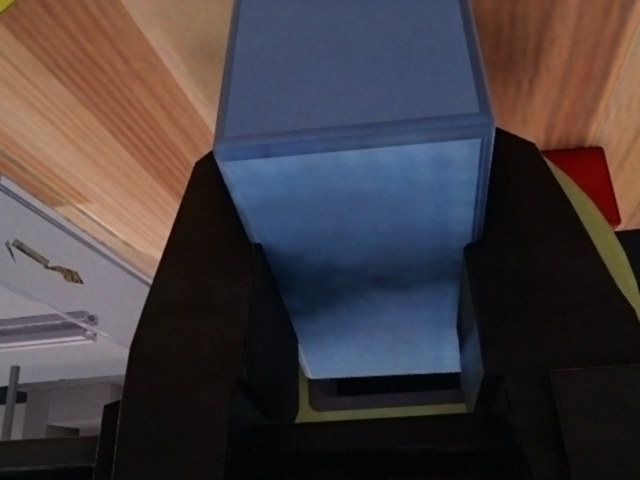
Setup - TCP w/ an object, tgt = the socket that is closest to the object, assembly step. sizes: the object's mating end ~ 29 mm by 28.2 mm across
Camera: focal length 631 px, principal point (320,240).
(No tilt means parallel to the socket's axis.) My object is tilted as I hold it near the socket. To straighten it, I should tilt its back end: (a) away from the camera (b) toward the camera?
b
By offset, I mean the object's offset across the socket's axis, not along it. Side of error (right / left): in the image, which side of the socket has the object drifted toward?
Left
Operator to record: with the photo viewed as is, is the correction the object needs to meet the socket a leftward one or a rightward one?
Rightward
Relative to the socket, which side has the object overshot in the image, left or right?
Left
